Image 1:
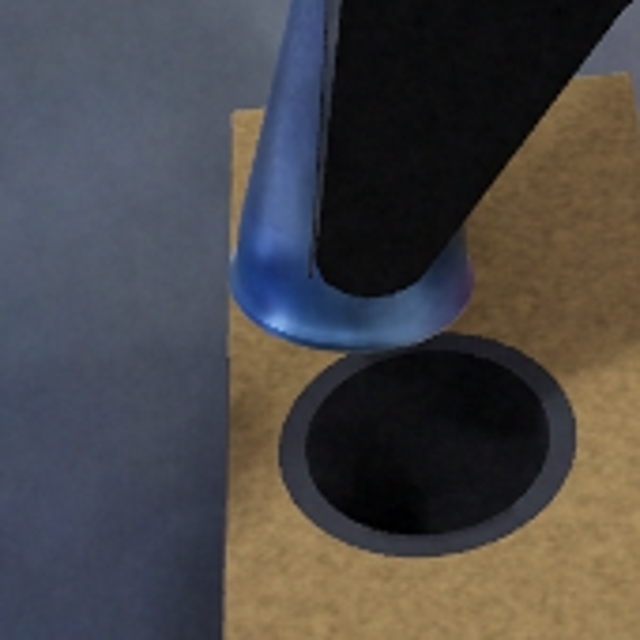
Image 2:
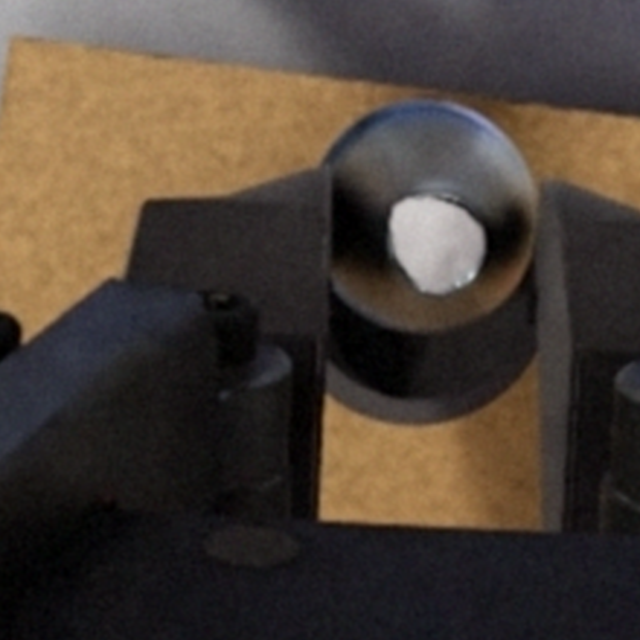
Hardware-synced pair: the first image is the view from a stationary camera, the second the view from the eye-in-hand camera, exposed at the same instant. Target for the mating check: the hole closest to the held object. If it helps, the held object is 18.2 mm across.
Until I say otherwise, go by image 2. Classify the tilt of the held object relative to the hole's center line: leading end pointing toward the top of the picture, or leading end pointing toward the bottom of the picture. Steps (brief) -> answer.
Leading end at [422, 215]
30 mm back along its center line: [437, 243]
If it were straight, that would be at [386, 176]
The difference has a component of 66.8 px toward the bottom of the picture
At about 14.6 px/mm, that's 66.8 / 14.6 = 4.6 mm
Its tail end leans asin(4.6 / 30) = 9° that way, so its leading end points toward the top of the picture
=> Up
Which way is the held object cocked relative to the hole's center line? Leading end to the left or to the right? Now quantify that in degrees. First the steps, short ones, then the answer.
Leading end at [422, 215]
30 mm back along its center line: [437, 243]
If it were straight, that would be at [386, 176]
The difference has a component of 50.2 px to the right
At about 14.36 px/mm, that's 50.2 / 14.36 = 3.5 mm
Its tail end leans asin(3.5 / 30) = 7° that way, so its leading end points to the left
=> 7° left
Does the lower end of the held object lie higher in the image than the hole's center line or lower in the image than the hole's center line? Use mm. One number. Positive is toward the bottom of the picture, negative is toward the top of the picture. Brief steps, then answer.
Leading end at [422, 215], hole at [413, 280]
Gap along the axis ≈ 16.8 mm
Pushed straight in, it lands at [439, 233]
Its miss has a component of 46.9 px toward the top of the picture
Scale that way ≈ 12.04 px/mm
Offset = 46.9 / 12.04 = 3.9 mm
=> -3.9
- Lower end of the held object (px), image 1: [351, 278]
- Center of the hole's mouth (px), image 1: [427, 439]
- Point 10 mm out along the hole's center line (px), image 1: [416, 352]
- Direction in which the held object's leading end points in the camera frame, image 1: [-0.05, 0.81, 0.58]
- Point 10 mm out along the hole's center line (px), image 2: [402, 272]
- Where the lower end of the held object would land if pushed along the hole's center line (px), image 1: [374, 429]
